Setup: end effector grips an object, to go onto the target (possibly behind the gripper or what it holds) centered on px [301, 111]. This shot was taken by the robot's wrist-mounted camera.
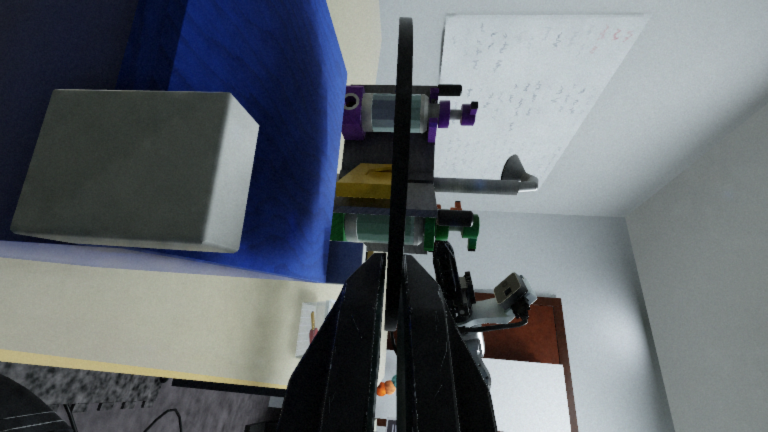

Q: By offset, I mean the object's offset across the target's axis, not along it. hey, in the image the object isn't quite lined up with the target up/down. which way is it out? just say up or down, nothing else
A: down
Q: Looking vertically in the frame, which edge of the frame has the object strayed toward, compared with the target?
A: The bottom edge
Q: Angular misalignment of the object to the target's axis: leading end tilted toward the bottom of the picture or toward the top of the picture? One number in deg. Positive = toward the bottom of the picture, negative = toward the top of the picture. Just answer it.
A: -0.8
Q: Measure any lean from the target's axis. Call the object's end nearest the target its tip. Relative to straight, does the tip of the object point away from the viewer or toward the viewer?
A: toward
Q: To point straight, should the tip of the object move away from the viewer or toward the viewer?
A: away
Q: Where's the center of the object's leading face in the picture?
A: (390, 180)
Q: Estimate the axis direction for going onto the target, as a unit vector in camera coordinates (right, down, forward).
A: [-0.99, -0.05, 0.10]
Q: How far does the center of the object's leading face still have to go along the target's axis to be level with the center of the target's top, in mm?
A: 34.3 mm
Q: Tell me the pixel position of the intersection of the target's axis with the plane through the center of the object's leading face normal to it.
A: (394, 113)
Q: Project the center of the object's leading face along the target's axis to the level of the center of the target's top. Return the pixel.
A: (299, 176)
